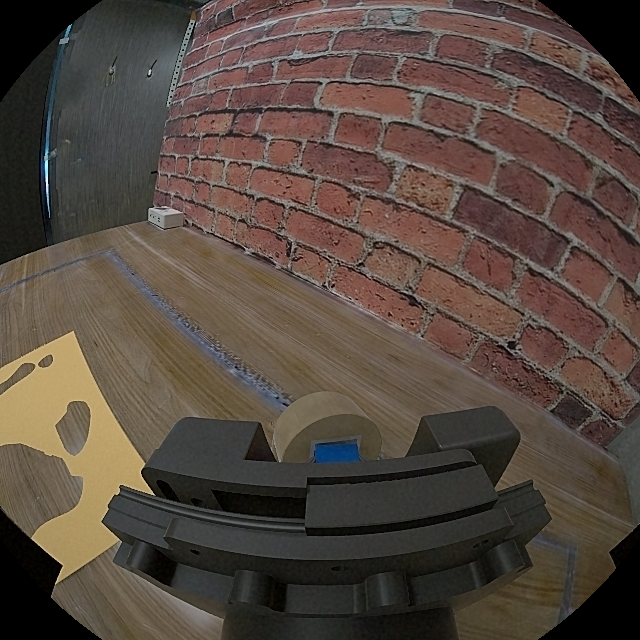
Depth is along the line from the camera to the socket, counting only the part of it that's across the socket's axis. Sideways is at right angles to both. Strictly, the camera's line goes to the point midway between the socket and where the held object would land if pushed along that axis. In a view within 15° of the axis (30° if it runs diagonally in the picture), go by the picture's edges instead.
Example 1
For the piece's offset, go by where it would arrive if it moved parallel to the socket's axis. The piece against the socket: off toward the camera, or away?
toward the camera

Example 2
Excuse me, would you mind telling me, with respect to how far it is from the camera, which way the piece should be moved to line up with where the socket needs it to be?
Farther from the camera

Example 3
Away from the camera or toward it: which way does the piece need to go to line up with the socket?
away

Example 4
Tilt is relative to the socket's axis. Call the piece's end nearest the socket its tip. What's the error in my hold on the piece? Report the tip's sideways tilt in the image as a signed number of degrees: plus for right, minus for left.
17.6°

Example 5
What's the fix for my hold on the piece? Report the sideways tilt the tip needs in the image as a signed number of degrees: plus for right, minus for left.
-17.6°

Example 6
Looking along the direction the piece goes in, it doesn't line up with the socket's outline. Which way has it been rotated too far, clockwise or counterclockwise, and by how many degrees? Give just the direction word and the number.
counterclockwise 8.6

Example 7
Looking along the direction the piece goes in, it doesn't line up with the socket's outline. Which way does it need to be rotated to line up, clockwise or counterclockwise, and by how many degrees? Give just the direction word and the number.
clockwise 8.6
